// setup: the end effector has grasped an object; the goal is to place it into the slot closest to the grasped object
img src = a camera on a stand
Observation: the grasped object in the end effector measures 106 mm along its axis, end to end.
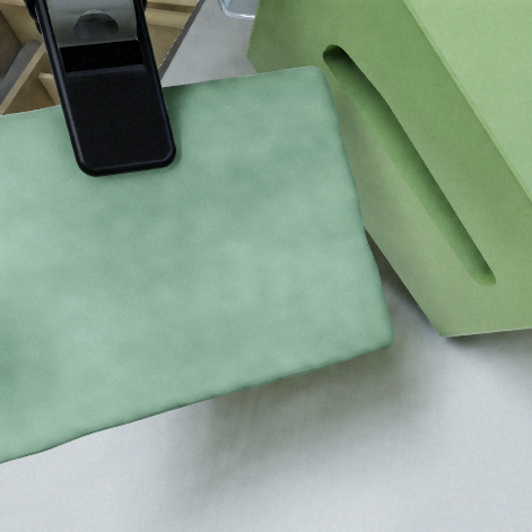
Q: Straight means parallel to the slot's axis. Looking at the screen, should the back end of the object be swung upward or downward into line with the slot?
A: downward
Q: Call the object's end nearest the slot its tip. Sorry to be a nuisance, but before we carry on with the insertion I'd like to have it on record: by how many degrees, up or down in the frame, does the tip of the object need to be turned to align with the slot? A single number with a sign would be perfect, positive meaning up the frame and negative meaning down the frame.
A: +21°
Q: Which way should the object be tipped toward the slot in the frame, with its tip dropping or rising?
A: rising
